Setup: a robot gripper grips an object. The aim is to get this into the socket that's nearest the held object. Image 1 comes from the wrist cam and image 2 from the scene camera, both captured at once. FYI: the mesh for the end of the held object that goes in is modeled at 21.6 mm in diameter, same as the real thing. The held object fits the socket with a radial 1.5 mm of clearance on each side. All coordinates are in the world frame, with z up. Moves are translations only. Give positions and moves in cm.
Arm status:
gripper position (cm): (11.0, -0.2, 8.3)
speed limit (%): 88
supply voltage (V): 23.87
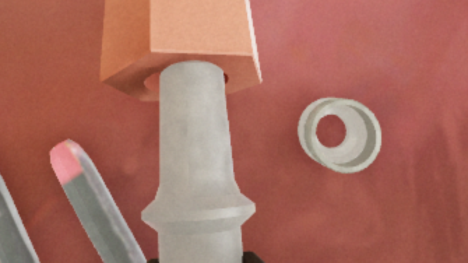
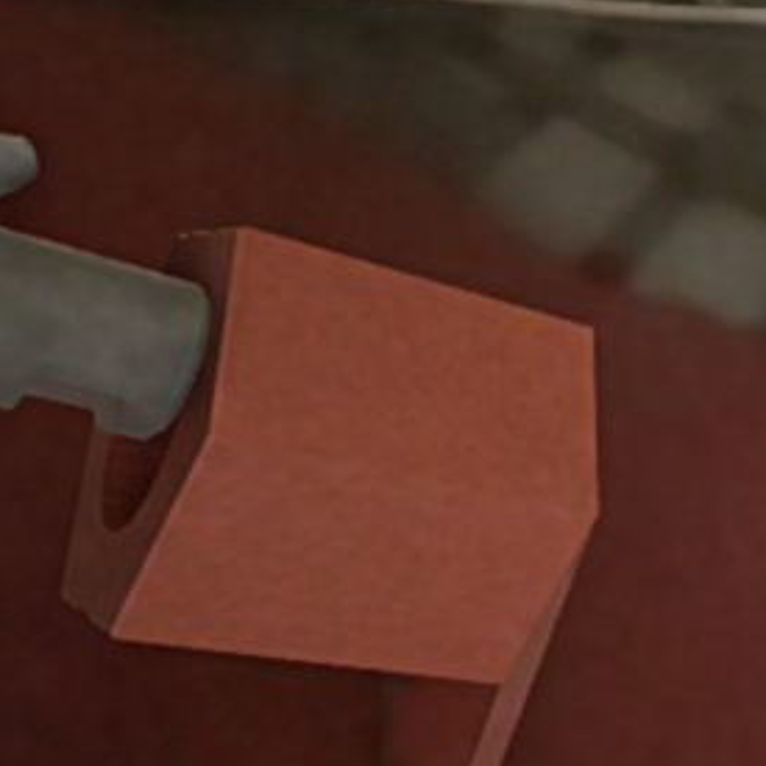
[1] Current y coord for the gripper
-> -0.2 cm

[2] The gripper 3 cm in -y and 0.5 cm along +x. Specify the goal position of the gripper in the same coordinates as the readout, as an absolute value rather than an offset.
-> (11.5, -3.2, 8.3)
